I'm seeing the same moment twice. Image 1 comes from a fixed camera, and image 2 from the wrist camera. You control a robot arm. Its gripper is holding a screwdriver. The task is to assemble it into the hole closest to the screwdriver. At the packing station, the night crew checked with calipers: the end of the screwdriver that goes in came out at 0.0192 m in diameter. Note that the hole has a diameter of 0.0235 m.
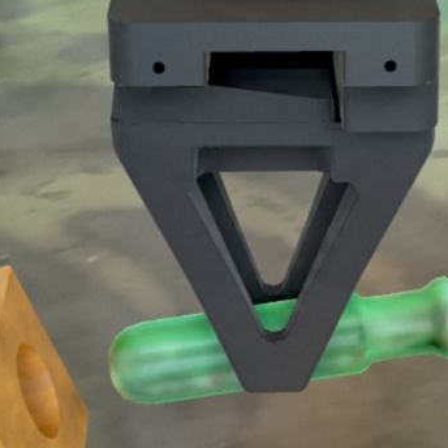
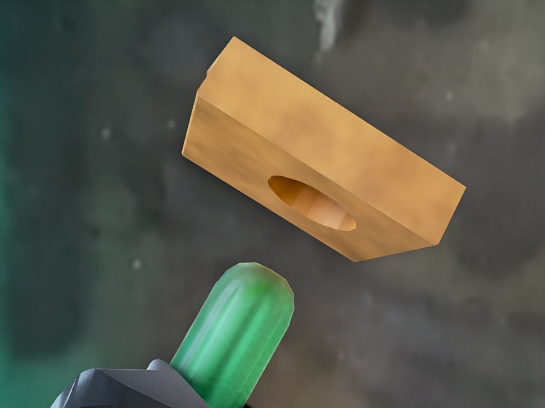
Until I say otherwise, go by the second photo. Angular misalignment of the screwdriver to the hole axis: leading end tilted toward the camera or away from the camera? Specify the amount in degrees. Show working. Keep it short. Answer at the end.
If it were straight, the screwdriver would be seen about 81° from end-on
It's seen about 93° from end-on
Its rear end leans 93 - 81 = 12° away from the camera, so its leading end points toward the camera
=> Toward, 12°
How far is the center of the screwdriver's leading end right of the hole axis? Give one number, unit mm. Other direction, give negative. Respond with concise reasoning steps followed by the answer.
Leading end at [271, 269], hole at [311, 204]
Gap along the axis ≈ 18.4 mm
Pushed straight in, it lands at [309, 203]
Its miss has a component of 1.9 px left
Scale that way ≈ 4.19 px/mm
Offset = 1.9 / 4.19 = 0.5 mm
=> -0.5
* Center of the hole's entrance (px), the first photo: [38, 390]
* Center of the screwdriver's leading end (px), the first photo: [110, 368]
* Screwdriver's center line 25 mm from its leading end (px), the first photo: [215, 353]
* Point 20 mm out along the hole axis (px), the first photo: [116, 365]
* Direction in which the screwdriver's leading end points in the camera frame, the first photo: [-0.99, 0.15, -0.01]
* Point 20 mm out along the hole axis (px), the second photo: [269, 276]
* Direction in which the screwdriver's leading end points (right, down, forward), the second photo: [0.49, -0.87, 0.04]
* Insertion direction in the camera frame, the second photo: [0.49, -0.83, 0.26]
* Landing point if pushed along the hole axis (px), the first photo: [38, 392]
